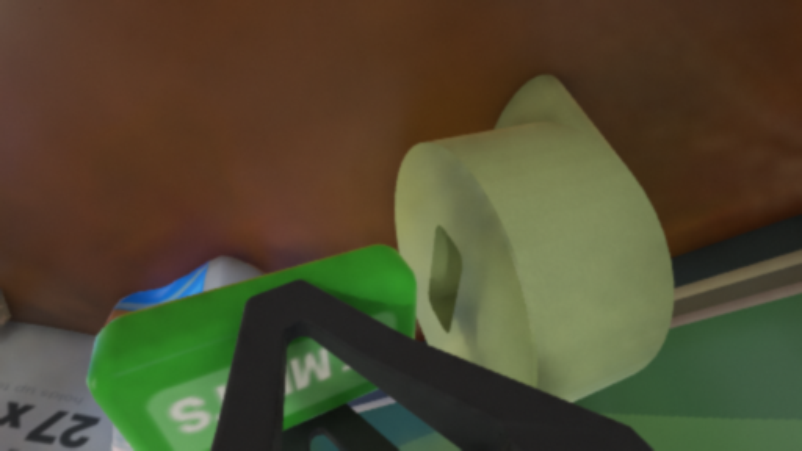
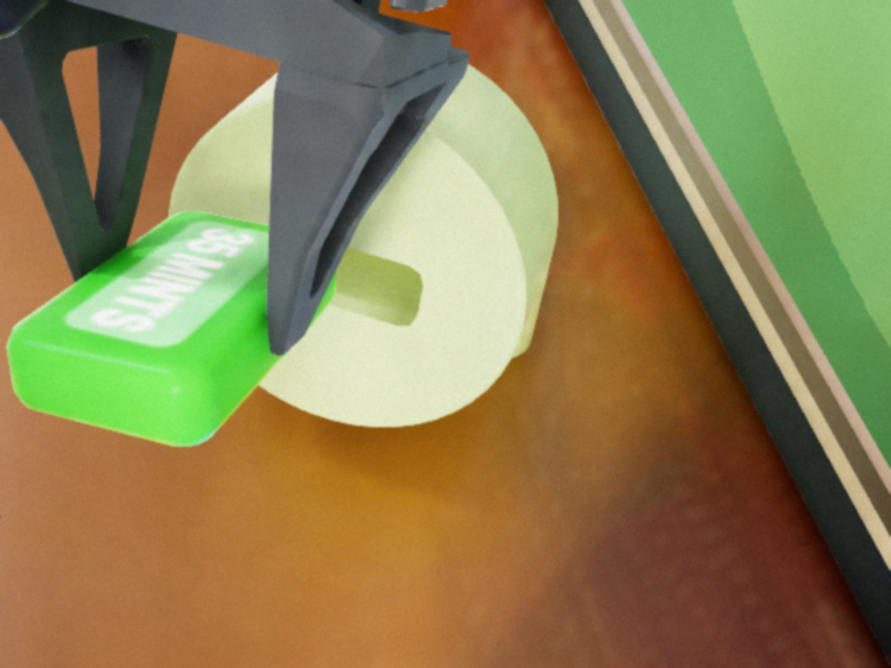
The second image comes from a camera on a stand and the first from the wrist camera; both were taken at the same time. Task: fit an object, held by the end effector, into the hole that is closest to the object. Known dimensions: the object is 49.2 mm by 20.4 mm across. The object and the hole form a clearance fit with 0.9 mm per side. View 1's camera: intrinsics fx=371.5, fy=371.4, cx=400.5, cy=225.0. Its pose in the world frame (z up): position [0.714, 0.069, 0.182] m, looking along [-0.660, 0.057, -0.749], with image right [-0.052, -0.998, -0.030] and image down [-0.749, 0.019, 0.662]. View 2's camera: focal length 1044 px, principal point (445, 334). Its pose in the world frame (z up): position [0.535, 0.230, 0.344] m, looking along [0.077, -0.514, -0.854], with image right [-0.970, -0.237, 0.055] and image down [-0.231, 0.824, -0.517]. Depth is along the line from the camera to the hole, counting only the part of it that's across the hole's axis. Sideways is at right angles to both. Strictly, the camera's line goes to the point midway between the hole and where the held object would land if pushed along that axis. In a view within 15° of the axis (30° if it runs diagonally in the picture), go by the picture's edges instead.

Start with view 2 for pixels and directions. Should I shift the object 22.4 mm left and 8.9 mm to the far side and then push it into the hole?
No. That move goes the wrong way. Tilt the object's rear end 5° right and 3° to the far side, pivoting on its leading end. Twist it 7° clockwise, as seen from its rear end. Shift the object 22.4 mm right and 8.9 mm to the far side. Then guide it straight in.
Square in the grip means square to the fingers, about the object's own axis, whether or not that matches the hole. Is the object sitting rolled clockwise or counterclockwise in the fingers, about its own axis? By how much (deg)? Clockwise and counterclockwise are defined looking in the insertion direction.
counterclockwise, 7°
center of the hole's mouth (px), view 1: (443, 282)
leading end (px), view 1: (406, 308)
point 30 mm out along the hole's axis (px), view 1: (373, 303)
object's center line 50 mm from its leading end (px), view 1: (248, 365)
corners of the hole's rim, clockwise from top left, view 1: (436, 218), (464, 257), (448, 338), (427, 299)
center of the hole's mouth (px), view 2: (340, 277)
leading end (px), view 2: (262, 250)
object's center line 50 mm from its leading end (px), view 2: (167, 332)
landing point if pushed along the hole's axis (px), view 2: (295, 211)
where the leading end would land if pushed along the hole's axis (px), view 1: (470, 288)
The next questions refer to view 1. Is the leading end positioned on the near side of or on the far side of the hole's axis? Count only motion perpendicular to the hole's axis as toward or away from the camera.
near side
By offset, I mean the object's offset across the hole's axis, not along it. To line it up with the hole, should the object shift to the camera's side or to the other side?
the other side
